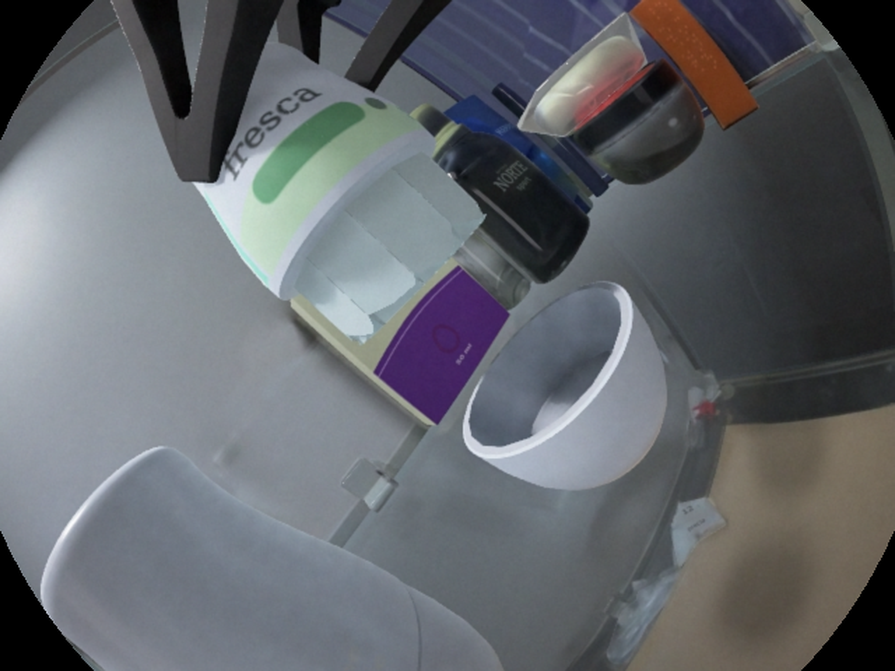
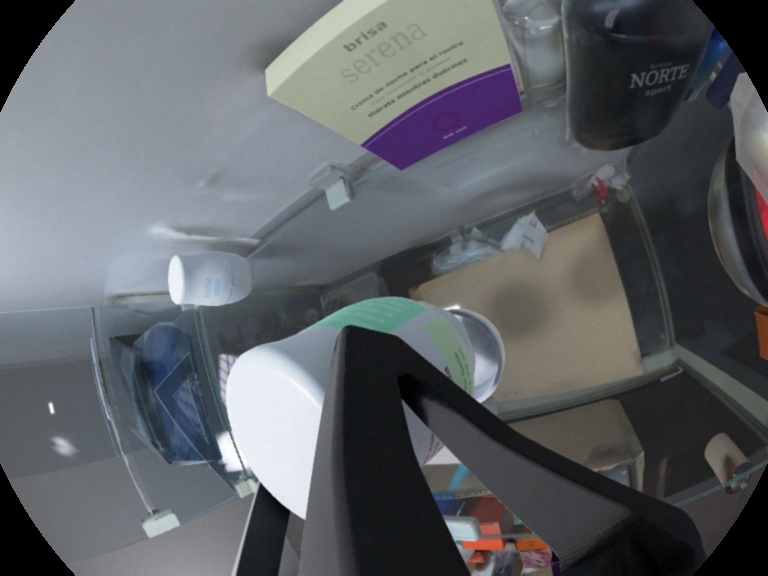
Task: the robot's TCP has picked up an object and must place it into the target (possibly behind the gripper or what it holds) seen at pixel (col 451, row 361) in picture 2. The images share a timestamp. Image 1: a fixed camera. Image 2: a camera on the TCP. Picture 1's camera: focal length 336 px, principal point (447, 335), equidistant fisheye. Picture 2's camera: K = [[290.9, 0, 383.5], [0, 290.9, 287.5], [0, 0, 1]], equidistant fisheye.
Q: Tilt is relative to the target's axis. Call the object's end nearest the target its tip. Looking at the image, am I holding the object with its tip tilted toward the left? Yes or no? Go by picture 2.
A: Yes
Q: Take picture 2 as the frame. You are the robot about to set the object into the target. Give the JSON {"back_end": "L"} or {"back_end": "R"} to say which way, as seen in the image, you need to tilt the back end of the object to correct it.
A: {"back_end": "L"}
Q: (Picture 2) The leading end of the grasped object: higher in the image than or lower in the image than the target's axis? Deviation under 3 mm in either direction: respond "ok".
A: Higher
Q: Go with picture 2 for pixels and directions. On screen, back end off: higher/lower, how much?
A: Lower, 3°
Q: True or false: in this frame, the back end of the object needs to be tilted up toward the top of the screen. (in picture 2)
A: True
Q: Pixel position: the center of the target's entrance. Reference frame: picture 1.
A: (537, 360)
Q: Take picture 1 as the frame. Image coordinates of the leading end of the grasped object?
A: (420, 278)
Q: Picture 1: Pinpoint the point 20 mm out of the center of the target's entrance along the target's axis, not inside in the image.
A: (478, 305)
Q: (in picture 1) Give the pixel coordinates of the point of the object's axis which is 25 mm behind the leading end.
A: (348, 210)
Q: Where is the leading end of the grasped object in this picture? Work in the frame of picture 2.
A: (419, 357)
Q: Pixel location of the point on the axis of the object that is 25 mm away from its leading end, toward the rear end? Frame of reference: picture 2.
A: (390, 379)
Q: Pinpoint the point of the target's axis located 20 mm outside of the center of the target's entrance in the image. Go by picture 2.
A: (437, 373)
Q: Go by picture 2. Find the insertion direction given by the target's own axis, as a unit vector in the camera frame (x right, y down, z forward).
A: [0.52, -0.04, 0.85]
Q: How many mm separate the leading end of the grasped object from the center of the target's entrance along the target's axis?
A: 33.5 mm
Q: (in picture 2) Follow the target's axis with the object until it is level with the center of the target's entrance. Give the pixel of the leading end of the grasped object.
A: (447, 340)
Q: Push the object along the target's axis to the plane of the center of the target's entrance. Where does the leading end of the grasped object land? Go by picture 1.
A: (514, 362)
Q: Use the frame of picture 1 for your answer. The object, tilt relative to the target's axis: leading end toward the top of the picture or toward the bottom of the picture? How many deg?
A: 2° down
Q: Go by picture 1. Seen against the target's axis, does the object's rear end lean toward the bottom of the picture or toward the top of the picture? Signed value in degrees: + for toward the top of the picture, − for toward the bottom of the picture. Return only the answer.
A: 2
